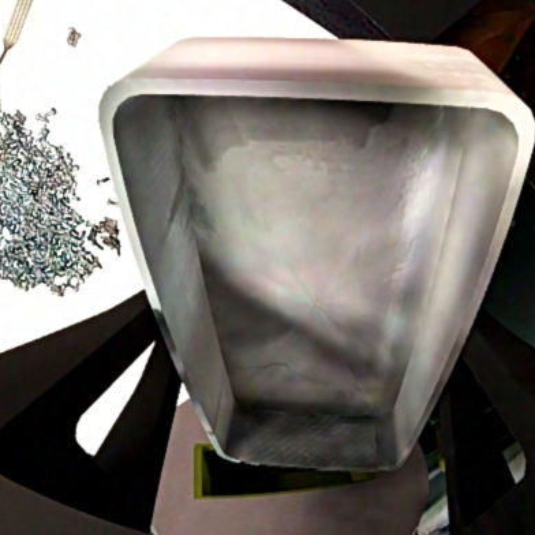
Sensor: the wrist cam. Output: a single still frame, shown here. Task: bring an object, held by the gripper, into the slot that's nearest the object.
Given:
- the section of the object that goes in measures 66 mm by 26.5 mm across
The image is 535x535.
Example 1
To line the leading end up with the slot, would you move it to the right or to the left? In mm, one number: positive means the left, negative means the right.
12.5

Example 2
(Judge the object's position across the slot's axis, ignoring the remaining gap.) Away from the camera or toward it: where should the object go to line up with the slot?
Away from it
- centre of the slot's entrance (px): [281, 465]

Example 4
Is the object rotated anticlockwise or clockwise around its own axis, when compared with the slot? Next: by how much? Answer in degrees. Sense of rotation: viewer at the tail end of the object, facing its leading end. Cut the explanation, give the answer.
14° clockwise

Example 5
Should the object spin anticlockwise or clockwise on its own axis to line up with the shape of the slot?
anticlockwise

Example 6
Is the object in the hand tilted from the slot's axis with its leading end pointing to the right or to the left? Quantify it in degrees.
1° right
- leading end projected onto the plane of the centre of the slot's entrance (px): [311, 471]
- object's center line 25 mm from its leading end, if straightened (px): [311, 397]
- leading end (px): [311, 439]
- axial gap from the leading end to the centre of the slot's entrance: 23.2 mm

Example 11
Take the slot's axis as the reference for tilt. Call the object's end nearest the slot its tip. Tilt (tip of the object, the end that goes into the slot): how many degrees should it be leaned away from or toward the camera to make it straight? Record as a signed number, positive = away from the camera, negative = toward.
-15°

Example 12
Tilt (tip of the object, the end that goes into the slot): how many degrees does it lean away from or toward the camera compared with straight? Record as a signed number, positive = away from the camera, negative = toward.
15°
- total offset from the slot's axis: 13.0 mm
